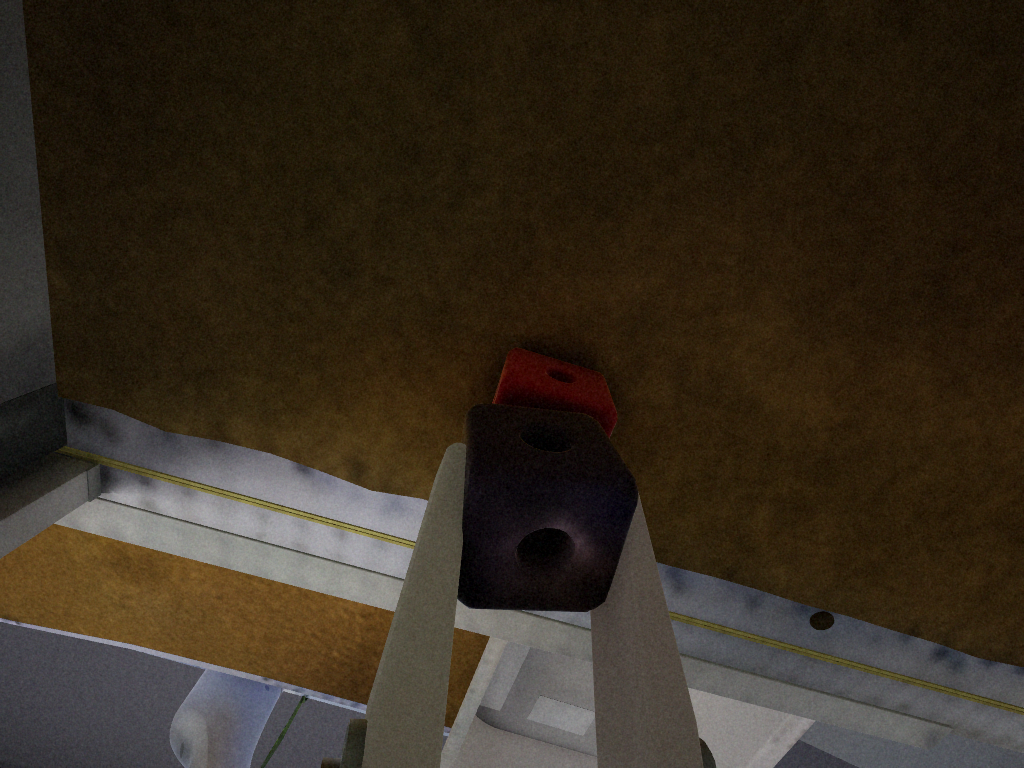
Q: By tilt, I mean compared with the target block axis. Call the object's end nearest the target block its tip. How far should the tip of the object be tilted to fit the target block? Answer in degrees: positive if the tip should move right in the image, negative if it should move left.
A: +11°

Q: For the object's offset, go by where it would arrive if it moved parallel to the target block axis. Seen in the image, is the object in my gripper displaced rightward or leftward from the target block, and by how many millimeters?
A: Leftward, 5 mm

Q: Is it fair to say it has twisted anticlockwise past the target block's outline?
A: Yes

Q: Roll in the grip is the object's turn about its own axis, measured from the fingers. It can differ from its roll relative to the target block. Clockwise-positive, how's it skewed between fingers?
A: -5°

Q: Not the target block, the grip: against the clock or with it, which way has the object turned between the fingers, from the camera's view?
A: against

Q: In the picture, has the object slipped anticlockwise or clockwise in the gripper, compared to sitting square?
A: anticlockwise

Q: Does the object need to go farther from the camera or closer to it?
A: Closer to the camera, by 1 mm.
